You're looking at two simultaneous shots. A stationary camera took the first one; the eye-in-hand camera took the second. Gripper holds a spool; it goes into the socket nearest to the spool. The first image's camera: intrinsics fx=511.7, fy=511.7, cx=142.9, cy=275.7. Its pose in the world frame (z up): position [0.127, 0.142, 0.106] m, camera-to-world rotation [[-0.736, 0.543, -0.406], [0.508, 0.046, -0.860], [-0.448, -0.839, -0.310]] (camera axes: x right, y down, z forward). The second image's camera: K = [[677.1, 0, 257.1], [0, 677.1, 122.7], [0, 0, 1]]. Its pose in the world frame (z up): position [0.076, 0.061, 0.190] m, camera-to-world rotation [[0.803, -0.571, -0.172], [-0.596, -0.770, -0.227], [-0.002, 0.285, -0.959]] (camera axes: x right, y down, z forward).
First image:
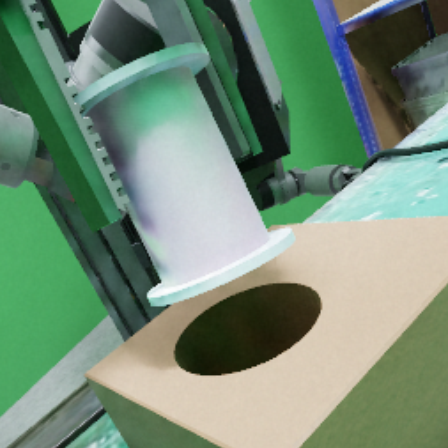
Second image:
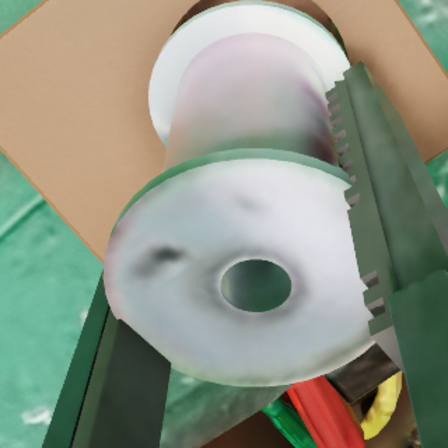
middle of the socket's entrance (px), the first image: [244, 325]
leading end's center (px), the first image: [220, 270]
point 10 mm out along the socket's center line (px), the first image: [230, 295]
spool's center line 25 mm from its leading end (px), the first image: [180, 185]
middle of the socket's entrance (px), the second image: [255, 77]
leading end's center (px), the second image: [252, 97]
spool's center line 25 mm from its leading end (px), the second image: [252, 164]
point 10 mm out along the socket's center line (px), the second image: [255, 87]
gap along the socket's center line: 18 mm
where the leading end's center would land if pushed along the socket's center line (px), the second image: [253, 78]
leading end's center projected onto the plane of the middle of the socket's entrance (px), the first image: [246, 323]
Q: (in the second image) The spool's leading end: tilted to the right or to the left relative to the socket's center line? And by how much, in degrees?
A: 1° left
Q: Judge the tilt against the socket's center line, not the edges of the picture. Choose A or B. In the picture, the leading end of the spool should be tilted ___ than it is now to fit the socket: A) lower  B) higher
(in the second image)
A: A
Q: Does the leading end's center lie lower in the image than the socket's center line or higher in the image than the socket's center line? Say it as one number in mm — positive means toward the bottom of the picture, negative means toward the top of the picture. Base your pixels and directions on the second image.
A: 0
